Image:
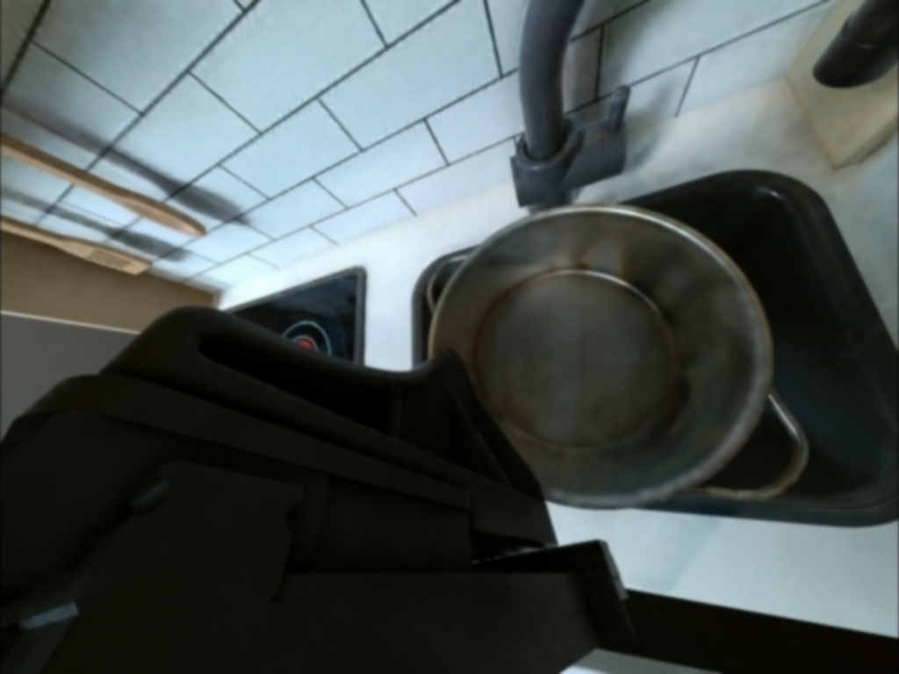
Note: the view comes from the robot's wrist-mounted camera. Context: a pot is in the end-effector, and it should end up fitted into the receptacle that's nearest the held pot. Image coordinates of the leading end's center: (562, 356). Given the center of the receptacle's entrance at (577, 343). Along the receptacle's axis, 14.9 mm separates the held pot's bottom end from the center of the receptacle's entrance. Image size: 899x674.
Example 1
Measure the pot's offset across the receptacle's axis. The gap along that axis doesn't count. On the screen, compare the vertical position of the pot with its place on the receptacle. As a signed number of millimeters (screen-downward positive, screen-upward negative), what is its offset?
+10 mm
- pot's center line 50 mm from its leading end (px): (559, 341)
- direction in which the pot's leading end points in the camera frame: [0.41, 0.19, 0.89]
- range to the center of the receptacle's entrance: 18.3 cm
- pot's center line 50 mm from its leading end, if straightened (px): (559, 340)
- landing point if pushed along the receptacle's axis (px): (563, 360)
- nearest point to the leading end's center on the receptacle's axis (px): (578, 339)
